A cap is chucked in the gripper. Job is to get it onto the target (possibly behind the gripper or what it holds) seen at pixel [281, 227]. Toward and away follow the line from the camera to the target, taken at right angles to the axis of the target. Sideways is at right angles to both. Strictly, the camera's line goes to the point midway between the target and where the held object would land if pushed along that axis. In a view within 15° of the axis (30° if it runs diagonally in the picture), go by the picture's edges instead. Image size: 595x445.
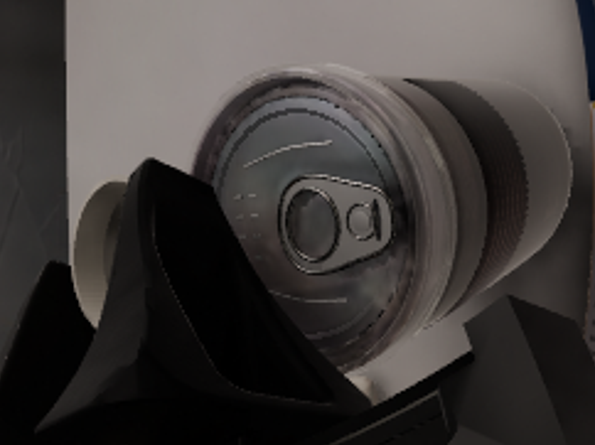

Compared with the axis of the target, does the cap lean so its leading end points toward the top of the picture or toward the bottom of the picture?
down
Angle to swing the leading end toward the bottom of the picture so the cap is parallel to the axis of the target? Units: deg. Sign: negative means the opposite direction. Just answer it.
-7
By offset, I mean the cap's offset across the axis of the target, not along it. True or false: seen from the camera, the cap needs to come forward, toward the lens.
True
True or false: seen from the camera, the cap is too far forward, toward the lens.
False
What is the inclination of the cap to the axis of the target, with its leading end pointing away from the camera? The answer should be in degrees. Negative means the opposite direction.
6
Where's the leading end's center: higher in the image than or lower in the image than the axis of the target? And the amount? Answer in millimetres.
lower, 1.2 mm
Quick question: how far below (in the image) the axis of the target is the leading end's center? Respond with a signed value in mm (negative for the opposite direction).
1.2
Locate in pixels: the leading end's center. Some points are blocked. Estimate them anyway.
(149, 256)
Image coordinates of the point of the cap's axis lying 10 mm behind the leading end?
(117, 256)
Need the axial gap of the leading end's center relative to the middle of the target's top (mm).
14.0 mm
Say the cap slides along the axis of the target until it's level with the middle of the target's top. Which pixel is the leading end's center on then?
(193, 249)
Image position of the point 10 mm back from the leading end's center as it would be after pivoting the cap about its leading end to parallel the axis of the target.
(115, 260)
